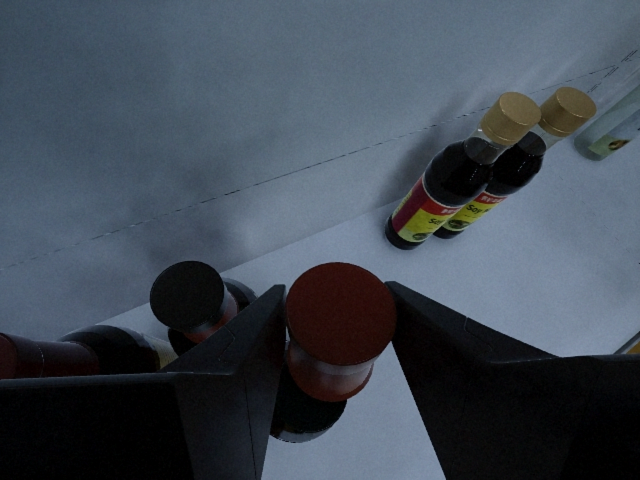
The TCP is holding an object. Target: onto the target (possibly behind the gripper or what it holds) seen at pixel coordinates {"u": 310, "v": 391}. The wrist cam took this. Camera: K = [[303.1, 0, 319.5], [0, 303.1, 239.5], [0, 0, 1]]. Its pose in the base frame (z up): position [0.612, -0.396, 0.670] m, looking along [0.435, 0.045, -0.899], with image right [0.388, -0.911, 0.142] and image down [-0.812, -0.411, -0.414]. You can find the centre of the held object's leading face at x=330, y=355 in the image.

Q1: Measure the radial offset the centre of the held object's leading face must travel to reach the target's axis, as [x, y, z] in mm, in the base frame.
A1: [-16.7, 1.7, 0.0]
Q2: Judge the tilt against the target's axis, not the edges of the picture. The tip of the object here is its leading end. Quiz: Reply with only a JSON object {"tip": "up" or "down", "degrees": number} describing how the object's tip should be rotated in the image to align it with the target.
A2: {"tip": "up", "degrees": 8}
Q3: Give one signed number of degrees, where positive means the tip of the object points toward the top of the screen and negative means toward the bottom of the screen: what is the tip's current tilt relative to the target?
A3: -8
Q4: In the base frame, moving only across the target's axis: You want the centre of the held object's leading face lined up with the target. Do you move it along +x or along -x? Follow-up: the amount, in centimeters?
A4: -x, 1.67 cm
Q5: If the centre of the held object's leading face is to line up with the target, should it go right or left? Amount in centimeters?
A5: left, 0.81 cm
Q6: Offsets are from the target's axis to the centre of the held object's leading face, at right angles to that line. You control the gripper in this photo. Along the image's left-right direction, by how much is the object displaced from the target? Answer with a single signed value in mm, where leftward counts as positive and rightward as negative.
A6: -8.1 mm
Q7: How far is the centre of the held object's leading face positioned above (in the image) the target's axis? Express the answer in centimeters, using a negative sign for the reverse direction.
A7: 1.47
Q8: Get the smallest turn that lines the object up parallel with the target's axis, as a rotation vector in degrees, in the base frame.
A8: [9, -5, 0]
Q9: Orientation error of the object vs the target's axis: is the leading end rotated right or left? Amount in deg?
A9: right, 6°
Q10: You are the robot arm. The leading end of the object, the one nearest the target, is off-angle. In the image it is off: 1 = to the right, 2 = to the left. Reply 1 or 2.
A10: 1
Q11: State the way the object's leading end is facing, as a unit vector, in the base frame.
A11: [-0.09, -0.15, -0.98]
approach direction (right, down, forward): [-0.14, 0.41, 0.90]
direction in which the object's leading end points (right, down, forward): [-0.04, 0.55, 0.84]
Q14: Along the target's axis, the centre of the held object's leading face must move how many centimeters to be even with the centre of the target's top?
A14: Unclear from nearly end-on: about 0.00 to 1.20 cm. A side view would help.
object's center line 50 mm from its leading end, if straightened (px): x=359, y=343
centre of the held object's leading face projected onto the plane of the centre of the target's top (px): x=328, y=355
